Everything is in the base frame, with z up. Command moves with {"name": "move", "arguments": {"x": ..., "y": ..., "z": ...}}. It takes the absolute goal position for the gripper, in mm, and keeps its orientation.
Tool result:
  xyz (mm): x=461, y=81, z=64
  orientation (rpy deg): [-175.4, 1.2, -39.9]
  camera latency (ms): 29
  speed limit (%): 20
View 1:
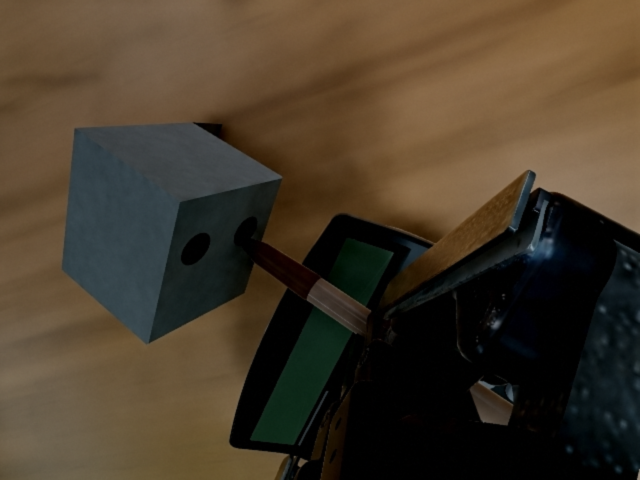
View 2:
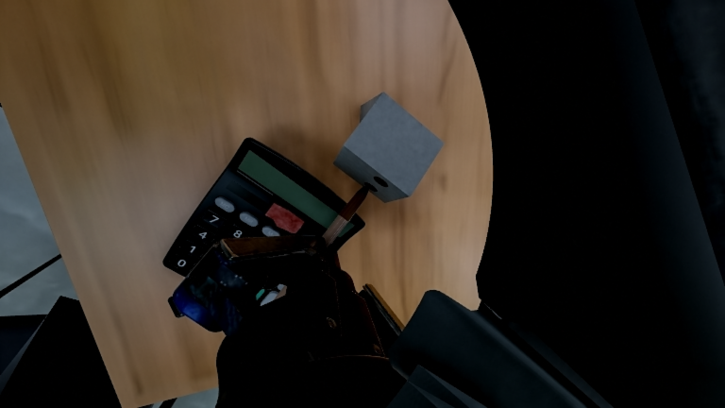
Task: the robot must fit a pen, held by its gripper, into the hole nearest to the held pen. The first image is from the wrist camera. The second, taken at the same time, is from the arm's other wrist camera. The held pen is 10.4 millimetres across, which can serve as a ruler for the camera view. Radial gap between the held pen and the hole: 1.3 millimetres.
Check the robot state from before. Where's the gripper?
x=461, y=81, z=64
